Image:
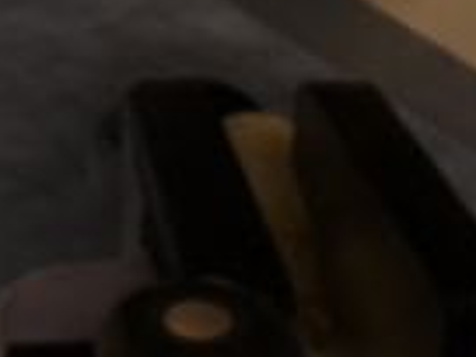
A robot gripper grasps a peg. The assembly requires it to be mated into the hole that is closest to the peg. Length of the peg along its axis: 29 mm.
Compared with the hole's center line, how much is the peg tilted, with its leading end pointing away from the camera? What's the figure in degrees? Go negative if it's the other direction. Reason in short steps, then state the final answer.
Leading end at (245, 166)
10 mm back along its center line: (254, 242)
If it were straight, that would be at (253, 238)
The difference has a component of 4.3 px away from the camera
At about 9.59 px/mm, that's 4.3 / 9.59 = 0.4 mm
Its tail end leans asin(0.4 / 10) = 2° that way, so its leading end points toward the camera
Answer: -2
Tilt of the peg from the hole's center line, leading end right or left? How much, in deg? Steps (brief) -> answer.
Leading end at (245, 166)
10 mm back along its center line: (254, 242)
If it were straight, that would be at (253, 238)
The difference has a component of 0.0 px left
At about 12.25 px/mm, that's 0.0 / 12.25 = 0.0 mm
Its tail end leans asin(0.0 / 10) = 0° that way
Answer: 0°
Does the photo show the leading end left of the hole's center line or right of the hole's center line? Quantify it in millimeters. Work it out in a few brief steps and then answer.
Leading end at (245, 166), hole at (180, 156)
Gap along the axis ≈ 2.5 mm
Pushed straight in, it lands at (242, 149)
Its miss has a component of 62.6 px right
Scale that way ≈ 11.42 px/mm
Offset = 62.6 / 11.42 = 5.5 mm
Answer: 5.5 mm right
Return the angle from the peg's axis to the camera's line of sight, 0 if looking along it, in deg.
39
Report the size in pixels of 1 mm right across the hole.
11.3
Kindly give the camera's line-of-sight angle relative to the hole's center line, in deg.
36
